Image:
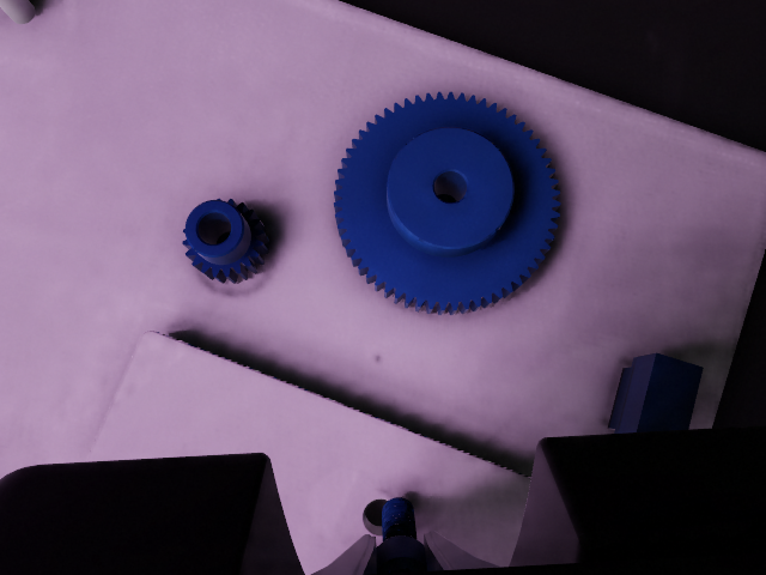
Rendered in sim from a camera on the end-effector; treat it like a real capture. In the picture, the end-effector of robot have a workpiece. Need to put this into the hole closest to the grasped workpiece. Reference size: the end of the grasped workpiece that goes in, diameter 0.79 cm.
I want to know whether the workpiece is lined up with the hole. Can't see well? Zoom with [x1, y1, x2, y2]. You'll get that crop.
[330, 445, 460, 575]
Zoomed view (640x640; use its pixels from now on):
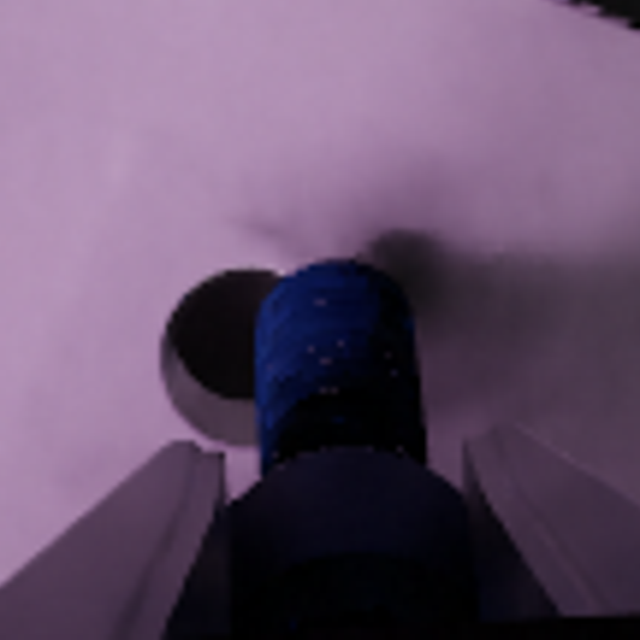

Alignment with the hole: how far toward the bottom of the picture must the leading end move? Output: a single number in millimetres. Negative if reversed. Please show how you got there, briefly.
Leading end at [334, 324], hole at [249, 356]
Gap along the axis ≈ 4.1 mm
Pushed straight in, it lands at [332, 312]
Its miss has a component of 43.9 px toward the top of the picture
Scale that way ≈ 20.32 px/mm
Offset = 43.9 / 20.32 = 2.2 mm
Final answer: 2.2

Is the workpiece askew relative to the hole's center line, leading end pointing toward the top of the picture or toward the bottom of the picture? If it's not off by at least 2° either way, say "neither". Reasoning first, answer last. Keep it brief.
Leading end at [334, 324]
20 mm back along its center line: [350, 567]
If it were straight, that would be at [344, 387]
The difference has a component of 186.6 px toward the bottom of the picture
At about 23.56 px/mm, that's 186.6 / 23.56 = 7.9 mm
Its rear end leans asin(7.9 / 20) = 23° that way, so its leading end points toward the top of the picture
Final answer: up

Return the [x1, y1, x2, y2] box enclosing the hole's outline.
[162, 268, 335, 445]

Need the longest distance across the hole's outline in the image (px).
177

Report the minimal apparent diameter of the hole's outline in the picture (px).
169

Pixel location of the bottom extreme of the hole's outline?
[248, 446]

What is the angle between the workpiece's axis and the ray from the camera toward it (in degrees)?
31

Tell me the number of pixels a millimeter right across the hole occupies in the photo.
19.8
